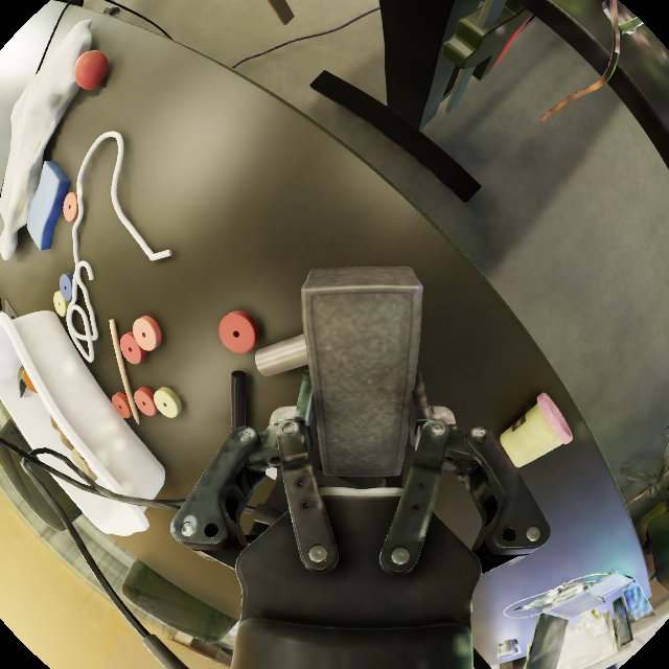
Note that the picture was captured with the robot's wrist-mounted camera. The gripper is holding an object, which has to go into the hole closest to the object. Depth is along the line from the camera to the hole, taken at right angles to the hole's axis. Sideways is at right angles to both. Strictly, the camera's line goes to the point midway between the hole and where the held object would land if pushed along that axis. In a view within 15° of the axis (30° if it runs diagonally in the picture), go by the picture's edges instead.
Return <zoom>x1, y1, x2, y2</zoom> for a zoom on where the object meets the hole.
<zoom>200, 210, 600, 610</zoom>
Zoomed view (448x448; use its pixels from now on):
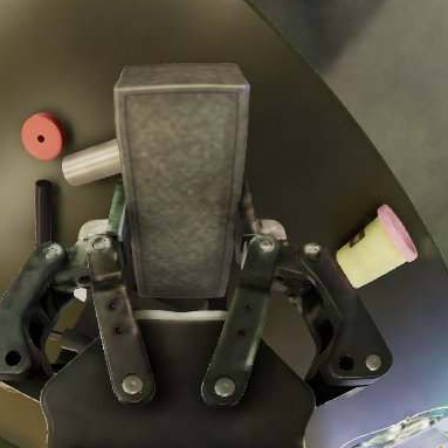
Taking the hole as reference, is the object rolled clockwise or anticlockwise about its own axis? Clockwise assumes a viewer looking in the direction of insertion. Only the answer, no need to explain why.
Anticlockwise
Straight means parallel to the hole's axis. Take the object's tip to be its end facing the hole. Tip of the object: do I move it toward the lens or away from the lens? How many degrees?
Toward the lens, 16°
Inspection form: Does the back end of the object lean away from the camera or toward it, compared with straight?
The back end leans 16° toward the camera.
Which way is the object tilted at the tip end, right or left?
Right
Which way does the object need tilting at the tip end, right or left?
Left
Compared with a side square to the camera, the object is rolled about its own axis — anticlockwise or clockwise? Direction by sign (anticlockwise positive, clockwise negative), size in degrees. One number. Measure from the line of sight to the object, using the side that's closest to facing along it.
0
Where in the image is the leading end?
(181, 280)
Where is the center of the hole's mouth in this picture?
(171, 302)
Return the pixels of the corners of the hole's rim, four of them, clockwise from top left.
(140, 270), (208, 300), (204, 334), (127, 303)
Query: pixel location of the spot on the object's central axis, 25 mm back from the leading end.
(181, 252)
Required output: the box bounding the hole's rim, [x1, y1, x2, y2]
[127, 270, 208, 334]
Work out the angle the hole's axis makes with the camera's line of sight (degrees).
44
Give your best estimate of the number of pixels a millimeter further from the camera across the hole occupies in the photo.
1.1
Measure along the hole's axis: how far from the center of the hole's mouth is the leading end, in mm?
23 mm
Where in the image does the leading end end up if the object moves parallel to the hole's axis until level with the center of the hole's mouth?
(166, 301)
